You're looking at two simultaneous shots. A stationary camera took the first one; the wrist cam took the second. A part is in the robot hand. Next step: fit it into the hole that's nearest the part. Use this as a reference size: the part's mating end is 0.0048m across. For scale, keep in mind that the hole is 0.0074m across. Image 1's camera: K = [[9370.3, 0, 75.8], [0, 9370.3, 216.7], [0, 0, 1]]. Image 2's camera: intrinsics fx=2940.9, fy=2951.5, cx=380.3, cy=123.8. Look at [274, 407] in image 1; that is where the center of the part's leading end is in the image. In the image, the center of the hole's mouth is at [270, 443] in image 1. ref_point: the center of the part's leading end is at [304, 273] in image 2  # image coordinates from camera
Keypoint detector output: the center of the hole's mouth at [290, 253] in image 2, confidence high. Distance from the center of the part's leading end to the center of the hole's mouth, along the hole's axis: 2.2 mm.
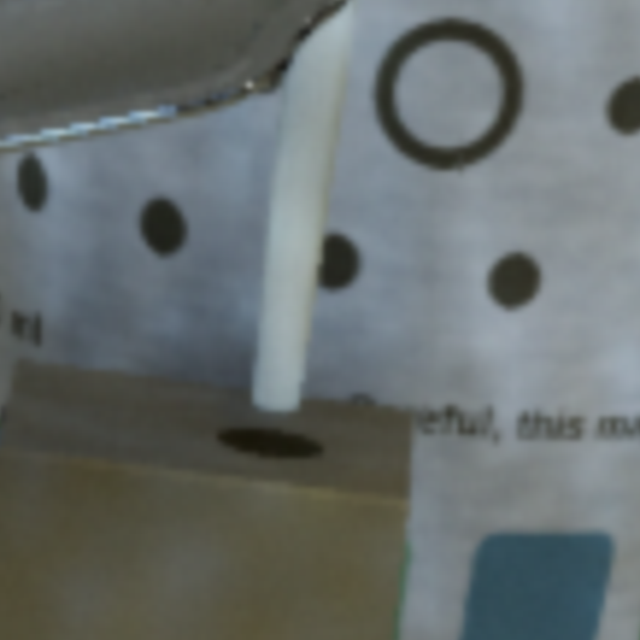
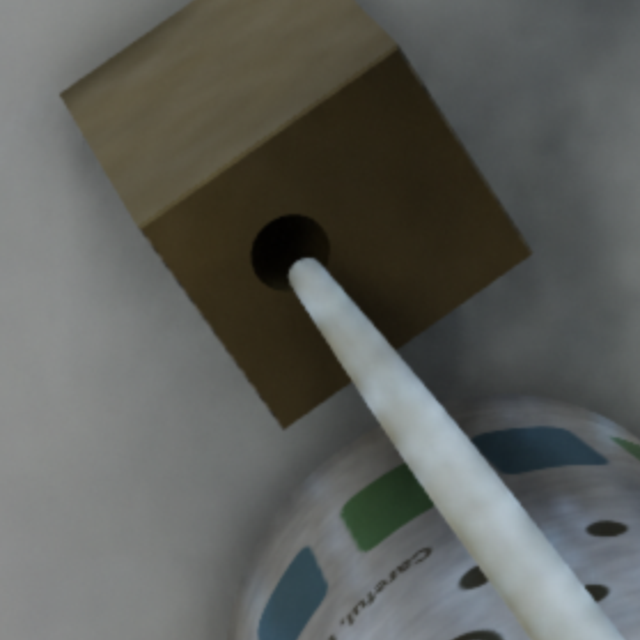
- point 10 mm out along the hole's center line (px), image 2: [317, 290]
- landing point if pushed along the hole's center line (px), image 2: [299, 265]
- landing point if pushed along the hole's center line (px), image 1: [270, 437]
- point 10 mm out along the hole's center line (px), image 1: [288, 303]

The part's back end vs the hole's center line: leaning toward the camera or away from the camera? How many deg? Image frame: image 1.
0°
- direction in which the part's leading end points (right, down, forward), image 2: [-0.28, -0.29, 0.92]

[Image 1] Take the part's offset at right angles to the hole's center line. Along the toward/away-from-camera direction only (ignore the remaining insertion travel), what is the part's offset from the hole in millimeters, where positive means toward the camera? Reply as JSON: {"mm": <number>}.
{"mm": -2}

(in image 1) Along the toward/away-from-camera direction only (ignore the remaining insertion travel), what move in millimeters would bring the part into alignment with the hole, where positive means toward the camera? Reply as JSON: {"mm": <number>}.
{"mm": 2}

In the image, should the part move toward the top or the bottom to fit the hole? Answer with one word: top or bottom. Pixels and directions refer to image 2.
top

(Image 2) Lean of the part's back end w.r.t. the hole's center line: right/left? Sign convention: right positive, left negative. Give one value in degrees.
0
